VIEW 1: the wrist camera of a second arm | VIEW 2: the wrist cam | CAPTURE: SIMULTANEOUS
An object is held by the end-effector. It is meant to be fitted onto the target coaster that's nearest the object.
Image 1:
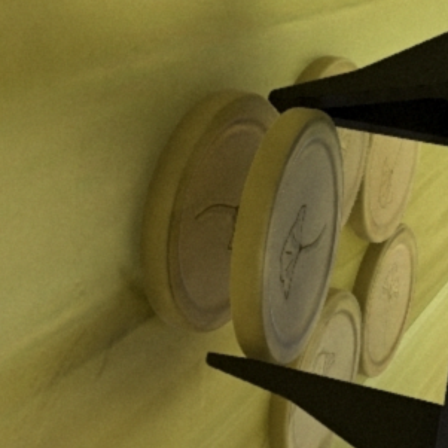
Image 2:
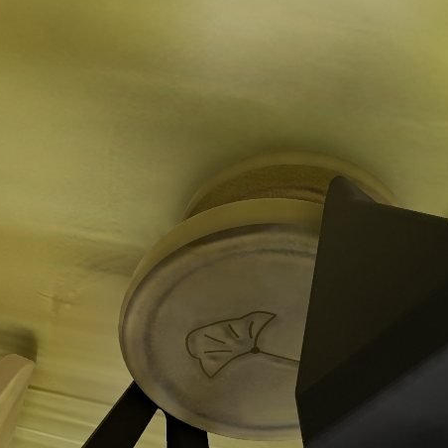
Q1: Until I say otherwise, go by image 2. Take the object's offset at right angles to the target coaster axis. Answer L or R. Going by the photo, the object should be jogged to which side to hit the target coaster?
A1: R
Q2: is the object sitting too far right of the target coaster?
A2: no
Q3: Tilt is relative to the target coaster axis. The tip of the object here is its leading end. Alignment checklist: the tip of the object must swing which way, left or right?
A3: right
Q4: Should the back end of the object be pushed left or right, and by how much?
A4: Left, 7°
